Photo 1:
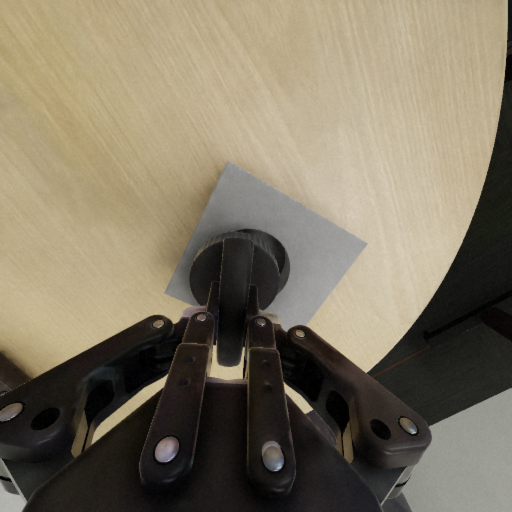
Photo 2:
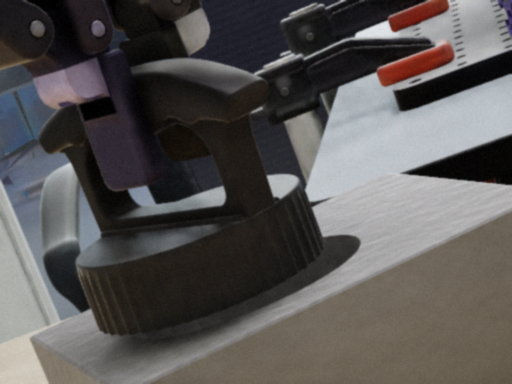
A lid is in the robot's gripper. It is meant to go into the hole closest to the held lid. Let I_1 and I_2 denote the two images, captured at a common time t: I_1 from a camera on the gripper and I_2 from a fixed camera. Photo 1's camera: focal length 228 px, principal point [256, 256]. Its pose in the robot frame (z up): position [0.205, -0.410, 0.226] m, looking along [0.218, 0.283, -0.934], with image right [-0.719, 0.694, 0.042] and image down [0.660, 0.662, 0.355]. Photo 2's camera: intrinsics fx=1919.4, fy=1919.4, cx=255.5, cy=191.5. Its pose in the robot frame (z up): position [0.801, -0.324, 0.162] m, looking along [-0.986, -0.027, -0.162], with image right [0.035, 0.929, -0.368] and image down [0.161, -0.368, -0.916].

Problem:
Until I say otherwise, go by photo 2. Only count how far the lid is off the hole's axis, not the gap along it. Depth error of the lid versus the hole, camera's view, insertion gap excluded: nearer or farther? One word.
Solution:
nearer
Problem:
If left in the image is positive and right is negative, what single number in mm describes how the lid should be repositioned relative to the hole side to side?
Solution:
-9 mm
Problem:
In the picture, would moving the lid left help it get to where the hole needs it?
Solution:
No
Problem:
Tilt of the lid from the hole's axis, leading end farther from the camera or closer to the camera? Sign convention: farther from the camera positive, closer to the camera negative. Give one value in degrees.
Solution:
1
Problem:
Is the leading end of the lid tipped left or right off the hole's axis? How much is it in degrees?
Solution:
Left, 1 deg
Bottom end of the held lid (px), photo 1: [236, 270]
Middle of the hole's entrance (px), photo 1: [248, 269]
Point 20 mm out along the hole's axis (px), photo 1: [249, 280]
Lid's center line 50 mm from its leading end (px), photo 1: [233, 306]
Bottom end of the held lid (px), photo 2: [211, 285]
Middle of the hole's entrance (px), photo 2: [244, 285]
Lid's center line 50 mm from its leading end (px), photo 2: [150, 122]
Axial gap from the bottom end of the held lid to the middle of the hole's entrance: 5 mm
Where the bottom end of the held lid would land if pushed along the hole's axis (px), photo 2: [218, 301]
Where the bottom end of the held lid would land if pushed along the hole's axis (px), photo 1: [236, 268]
